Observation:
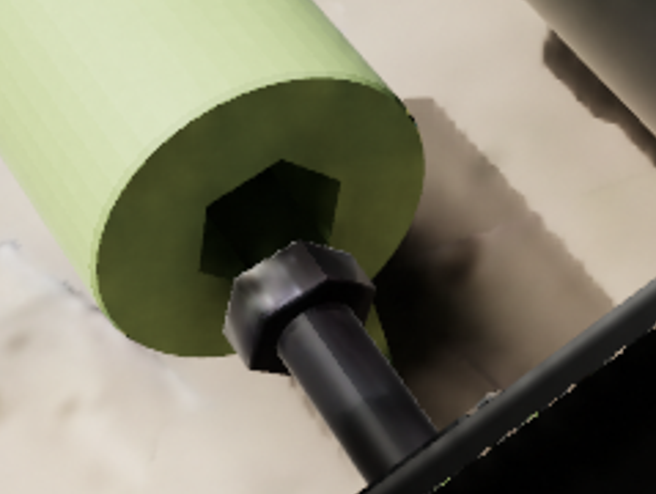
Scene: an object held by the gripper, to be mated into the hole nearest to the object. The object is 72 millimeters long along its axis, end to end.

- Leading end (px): (285, 289)
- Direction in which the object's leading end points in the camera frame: [-0.58, -0.72, 0.38]
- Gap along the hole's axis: 3.8 mm
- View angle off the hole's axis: 49.7°
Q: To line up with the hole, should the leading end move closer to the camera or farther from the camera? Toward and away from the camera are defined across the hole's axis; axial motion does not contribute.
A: Closer
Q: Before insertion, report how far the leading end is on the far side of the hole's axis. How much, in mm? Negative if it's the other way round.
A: 3.6
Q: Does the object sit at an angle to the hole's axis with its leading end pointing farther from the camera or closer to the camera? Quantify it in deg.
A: 3.9° closer
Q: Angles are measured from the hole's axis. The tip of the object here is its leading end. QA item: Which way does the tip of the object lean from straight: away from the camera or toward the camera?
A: The tip leans 3.9° toward the camera.
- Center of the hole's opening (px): (270, 225)
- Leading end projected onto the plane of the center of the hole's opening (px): (264, 262)
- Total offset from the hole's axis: 4.3 mm
